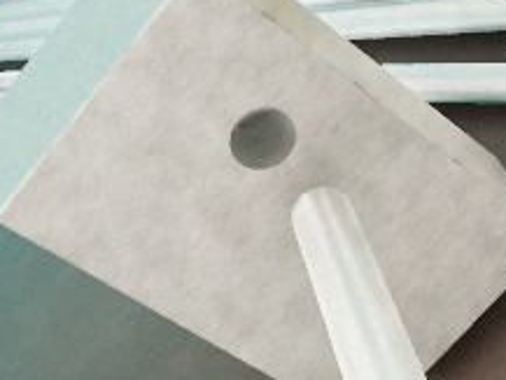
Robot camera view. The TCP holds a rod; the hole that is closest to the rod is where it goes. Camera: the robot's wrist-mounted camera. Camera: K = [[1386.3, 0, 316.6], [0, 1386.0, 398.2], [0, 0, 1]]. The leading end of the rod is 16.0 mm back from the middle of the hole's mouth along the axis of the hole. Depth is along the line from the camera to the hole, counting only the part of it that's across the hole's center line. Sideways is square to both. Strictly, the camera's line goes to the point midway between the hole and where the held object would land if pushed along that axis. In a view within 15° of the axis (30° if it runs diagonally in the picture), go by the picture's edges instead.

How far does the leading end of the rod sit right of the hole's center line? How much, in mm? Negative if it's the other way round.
3.3
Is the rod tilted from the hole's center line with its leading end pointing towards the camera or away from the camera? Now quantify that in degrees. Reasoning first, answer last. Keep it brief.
If it were straight, the rod would be seen about 34° from end-on
It's seen about 25° from end-on
Its back end leans 34 - 25 = 9° towards the camera, so its leading end points away from the camera
So: away, 9 degrees
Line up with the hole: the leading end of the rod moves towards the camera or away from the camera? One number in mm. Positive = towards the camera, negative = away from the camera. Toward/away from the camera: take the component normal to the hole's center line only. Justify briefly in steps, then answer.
Leading end at (322, 215), hole at (262, 139)
Gap along the axis ≈ 16.0 mm
Pushed straight in, it lands at (300, 173)
Its miss has a component of 48.3 px away from the camera
Scale that way ≈ 4.46 px/mm
Offset = 48.3 / 4.46 = 10.8 mm
So: 10.8
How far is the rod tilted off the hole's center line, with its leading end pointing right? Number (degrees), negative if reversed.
3
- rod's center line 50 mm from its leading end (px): (369, 340)
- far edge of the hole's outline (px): (276, 165)
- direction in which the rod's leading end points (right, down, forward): [-0.15, -0.51, 0.85]
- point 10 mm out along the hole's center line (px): (275, 163)
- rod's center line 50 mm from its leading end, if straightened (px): (405, 372)
